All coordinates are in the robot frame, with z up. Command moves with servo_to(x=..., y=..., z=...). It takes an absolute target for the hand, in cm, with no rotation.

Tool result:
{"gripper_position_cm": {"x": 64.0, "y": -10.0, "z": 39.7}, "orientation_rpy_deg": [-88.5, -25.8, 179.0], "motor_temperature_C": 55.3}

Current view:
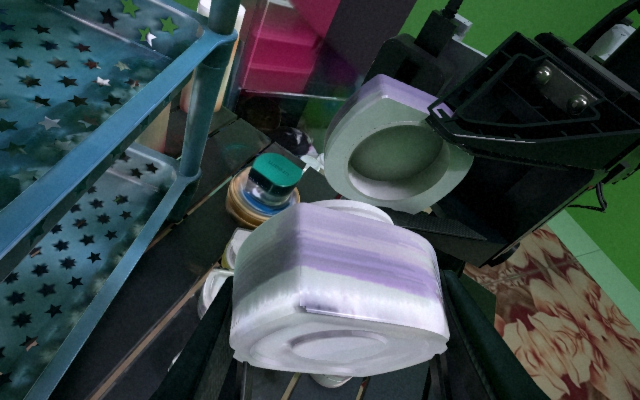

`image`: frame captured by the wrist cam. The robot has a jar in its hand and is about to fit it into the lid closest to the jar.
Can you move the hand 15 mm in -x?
servo_to(x=62.5, y=-10.0, z=39.7)
